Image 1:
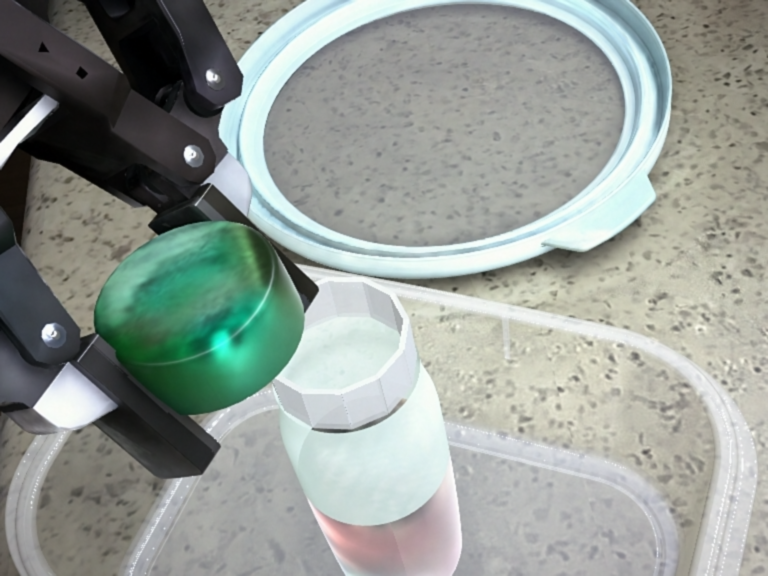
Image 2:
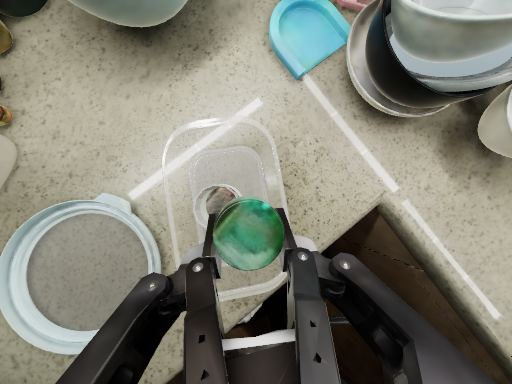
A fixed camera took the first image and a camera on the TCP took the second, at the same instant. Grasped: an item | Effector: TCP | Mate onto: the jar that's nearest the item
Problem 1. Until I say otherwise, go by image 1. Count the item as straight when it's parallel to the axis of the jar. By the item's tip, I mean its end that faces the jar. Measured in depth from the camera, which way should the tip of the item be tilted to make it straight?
Away from the camera

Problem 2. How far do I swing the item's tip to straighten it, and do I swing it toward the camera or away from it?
5°, away from the camera

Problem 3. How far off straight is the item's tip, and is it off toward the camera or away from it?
5°, toward the camera

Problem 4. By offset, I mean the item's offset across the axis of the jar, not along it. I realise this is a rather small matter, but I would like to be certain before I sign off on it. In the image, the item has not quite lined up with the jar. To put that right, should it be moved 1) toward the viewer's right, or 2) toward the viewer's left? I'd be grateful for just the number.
1

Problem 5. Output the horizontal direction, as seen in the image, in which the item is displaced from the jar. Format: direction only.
left

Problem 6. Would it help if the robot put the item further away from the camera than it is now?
Yes

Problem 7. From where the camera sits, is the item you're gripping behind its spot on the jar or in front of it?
In front

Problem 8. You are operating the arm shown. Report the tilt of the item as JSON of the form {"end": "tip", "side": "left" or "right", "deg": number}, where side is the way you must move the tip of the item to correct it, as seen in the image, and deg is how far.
{"end": "tip", "side": "left", "deg": 6}

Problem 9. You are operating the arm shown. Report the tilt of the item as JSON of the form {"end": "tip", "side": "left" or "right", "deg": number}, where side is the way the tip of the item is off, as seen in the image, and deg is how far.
{"end": "tip", "side": "right", "deg": 6}
